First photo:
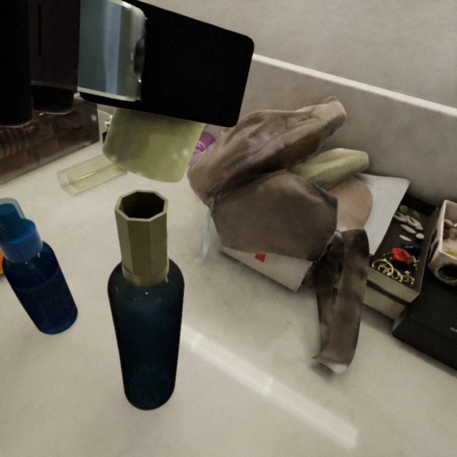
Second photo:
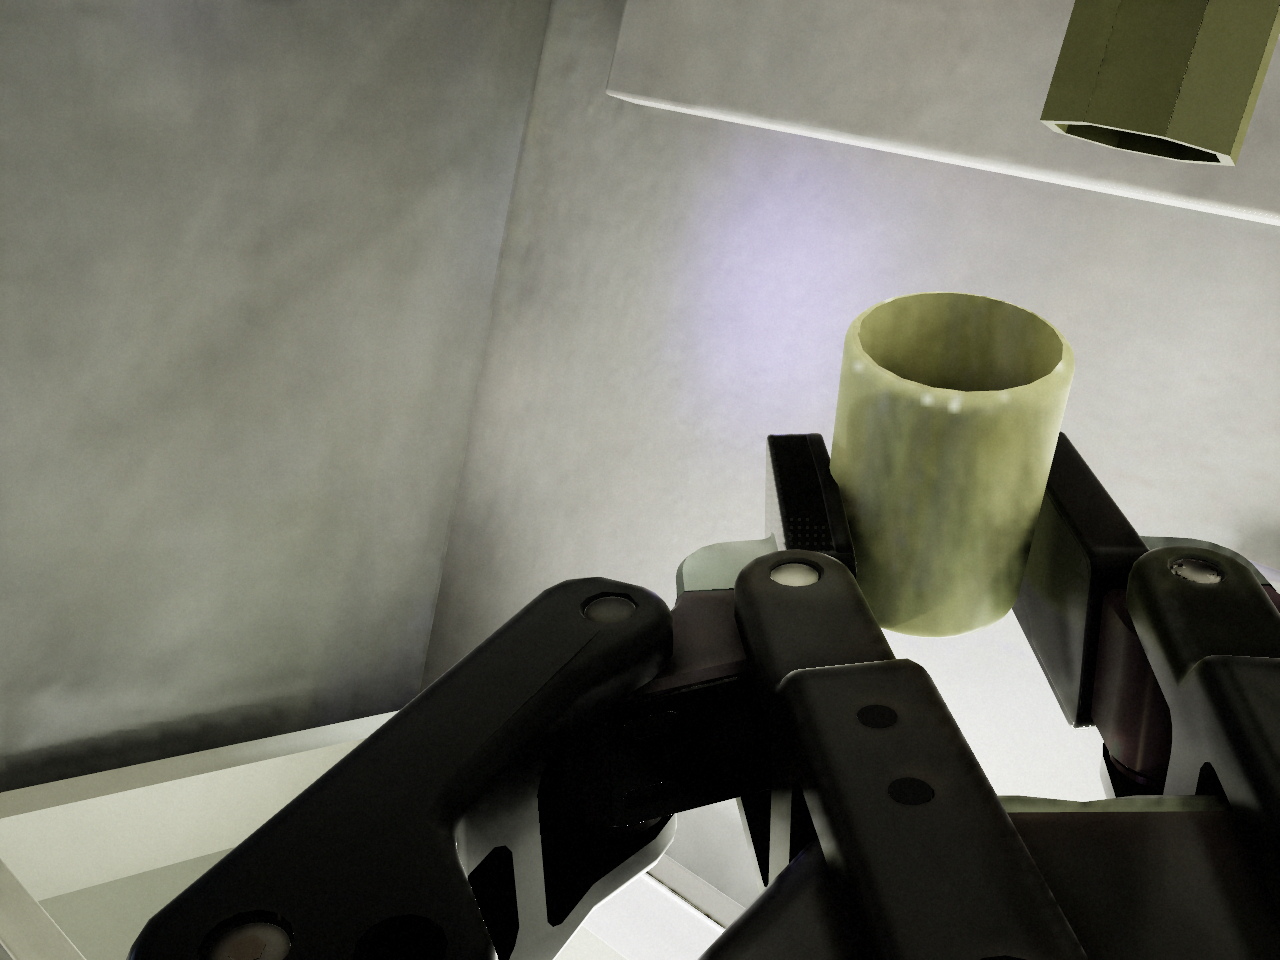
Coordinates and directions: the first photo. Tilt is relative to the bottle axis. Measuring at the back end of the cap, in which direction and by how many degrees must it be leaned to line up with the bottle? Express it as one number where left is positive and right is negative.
+21°
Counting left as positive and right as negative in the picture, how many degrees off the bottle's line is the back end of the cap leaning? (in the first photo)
-21°
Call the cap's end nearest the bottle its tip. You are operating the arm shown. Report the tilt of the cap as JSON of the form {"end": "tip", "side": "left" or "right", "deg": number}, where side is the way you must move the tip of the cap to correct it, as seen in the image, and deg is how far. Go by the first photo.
{"end": "tip", "side": "right", "deg": 21}
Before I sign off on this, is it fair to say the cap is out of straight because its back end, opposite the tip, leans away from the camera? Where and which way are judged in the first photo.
Yes
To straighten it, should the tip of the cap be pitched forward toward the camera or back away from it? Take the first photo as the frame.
The tip should be pitched back away from the camera.
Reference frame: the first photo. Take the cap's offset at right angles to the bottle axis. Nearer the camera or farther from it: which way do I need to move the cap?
Farther from it.
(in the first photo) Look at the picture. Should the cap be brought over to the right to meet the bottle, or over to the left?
left
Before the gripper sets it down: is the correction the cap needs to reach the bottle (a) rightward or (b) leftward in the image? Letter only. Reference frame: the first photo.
b
